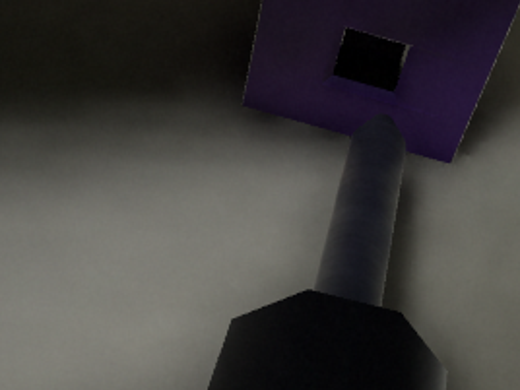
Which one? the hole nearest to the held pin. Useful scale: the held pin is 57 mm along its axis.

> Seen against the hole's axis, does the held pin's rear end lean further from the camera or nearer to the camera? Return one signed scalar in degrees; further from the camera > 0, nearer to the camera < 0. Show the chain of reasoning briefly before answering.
If it were straight, the held pin would be seen about 44° from end-on
It's seen about 35° from end-on
Its rear end leans 44 - 35 = 9° nearer to the camera, so its leading end points further from the camera
So: -9
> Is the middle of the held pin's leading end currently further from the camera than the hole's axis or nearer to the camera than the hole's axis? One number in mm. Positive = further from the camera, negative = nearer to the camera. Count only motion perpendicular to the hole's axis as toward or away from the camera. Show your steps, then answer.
Leading end at (383, 120), hole at (369, 64)
Gap along the axis ≈ 5.1 mm
Pushed straight in, it lands at (391, 84)
Its miss has a component of 14.1 px further from the camera
Scale that way ≈ 7.89 px/mm
Offset = 14.1 / 7.89 = 1.8 mm
So: 1.8
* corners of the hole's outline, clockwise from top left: (343, 30), (408, 48), (393, 96), (332, 80)
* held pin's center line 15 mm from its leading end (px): (361, 227)
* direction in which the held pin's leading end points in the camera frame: [0.07, -0.54, 0.84]
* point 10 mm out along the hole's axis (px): (350, 138)
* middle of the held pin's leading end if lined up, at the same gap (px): (360, 100)
